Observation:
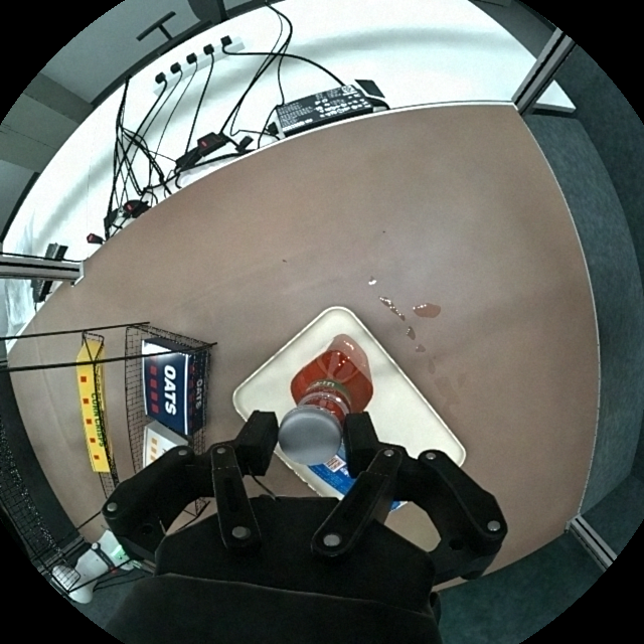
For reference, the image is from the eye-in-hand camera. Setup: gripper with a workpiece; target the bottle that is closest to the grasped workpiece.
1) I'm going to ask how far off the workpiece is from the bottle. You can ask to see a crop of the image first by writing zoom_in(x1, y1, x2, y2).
zoom_in(240, 380, 360, 500)
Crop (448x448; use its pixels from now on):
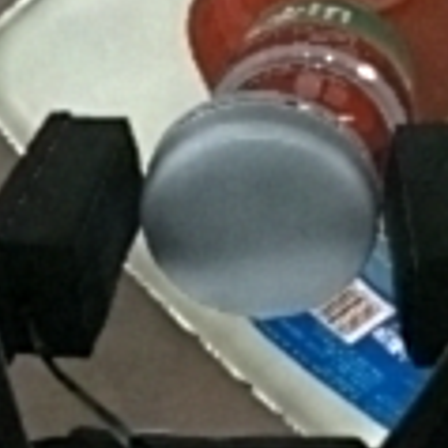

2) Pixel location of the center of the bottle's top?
[295, 169]

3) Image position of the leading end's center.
[262, 194]

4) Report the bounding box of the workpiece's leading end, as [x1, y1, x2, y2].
[146, 90, 379, 287]

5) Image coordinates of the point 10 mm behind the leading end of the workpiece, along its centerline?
[258, 224]

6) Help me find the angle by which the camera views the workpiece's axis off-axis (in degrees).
30°

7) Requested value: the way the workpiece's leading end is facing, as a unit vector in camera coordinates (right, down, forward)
[0.02, -0.10, 1.00]

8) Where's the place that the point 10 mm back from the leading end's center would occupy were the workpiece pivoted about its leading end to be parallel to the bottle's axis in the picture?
[251, 221]

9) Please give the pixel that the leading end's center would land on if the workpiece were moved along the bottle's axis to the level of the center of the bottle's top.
[276, 158]

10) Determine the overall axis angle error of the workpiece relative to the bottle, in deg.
7°
